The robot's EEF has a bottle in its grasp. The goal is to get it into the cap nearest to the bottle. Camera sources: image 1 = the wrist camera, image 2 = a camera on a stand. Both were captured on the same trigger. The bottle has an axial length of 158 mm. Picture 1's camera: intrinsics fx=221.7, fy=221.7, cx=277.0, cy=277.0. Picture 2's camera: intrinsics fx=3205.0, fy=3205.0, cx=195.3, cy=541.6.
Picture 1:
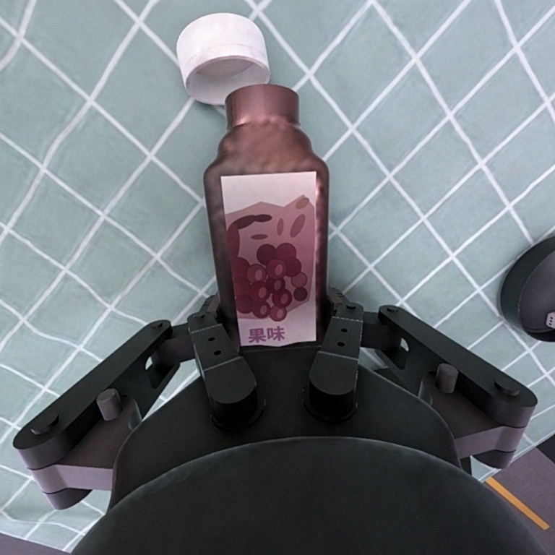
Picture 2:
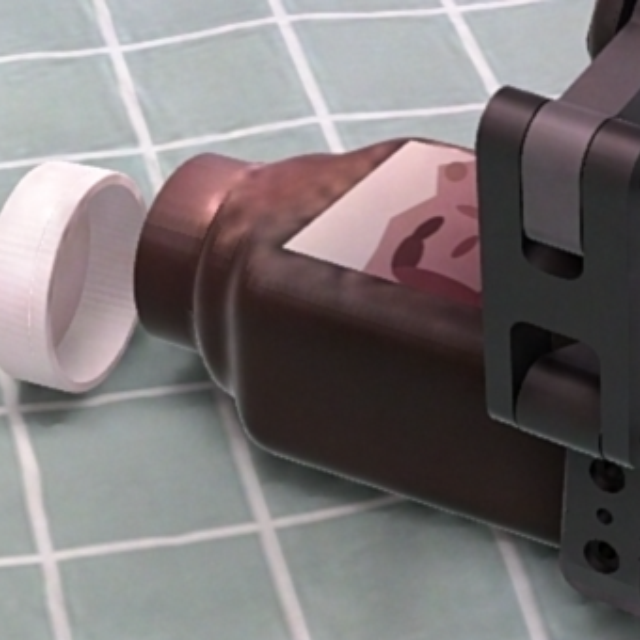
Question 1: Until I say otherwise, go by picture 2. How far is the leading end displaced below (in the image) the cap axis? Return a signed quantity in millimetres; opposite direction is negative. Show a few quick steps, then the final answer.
Leading end at [188, 246], cap at [99, 283]
Gap along the axis ≈ 11.2 mm
Pushed straight in, it lands at [134, 235]
Its miss has a component of 55.0 px up in the image
Scale that way ≈ 5.48 px/mm
Offset = 55.0 / 5.48 = 10.0 mm
Final answer: -10.0
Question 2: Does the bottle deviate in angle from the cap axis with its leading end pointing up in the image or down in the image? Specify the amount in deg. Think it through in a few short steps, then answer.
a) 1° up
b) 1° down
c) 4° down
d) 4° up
Leading end at [188, 246]
50 mm back along its center line: [424, 318]
If it were straight, that would be at [440, 302]
The difference has a component of 19.3 px down in the image
At about 5.7 px/mm, that's 19.3 / 5.7 = 3.4 mm
Its rear end leans asin(3.4 / 50) = 4° that way, so its leading end points up in the image
Final answer: d
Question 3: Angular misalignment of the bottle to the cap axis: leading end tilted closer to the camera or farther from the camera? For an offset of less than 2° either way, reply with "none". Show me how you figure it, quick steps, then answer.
If it were straight, the bottle would be seen about 66° from end-on
It's seen about 60° from end-on
Its rear end leans 66 - 60 = 6° closer to the camera, so its leading end points farther from the camera
Final answer: Farther
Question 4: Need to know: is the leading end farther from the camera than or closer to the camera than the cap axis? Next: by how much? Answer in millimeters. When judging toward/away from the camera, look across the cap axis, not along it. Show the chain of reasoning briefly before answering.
Picture 2: leading end at [188, 246], cap at [99, 283]
Picture 1: leading end at [262, 103], cap at [228, 84]
Let g be the gap along the axis, d the offset away from picture 2's camera, and s the offset downward in picture 2
s ≈ -10.0 mm
In picture 2 it looks 14.5 mm out along the axis: 0.9 g + 0.43 d = 14.5
In picture 1 it looks 14.1 mm across the axis (right is positive): 0.85 d - 0.53 s = 14.1
Solving: g = 11.2 mm, d = 10.4 mm
Final answer: 10.4 mm farther
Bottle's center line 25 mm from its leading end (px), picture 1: [265, 160]
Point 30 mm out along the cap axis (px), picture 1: [243, 152]
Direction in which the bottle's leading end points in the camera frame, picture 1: [-0.06, -0.96, -0.29]
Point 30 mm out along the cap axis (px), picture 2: [247, 317]
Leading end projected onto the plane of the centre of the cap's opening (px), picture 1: [257, 75]
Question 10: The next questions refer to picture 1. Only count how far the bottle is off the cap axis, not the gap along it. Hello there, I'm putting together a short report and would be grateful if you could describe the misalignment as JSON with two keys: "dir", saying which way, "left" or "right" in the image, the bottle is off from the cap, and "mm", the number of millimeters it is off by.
{"dir": "right", "mm": 14.2}
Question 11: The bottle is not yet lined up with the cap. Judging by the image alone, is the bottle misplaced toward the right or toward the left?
Toward the right
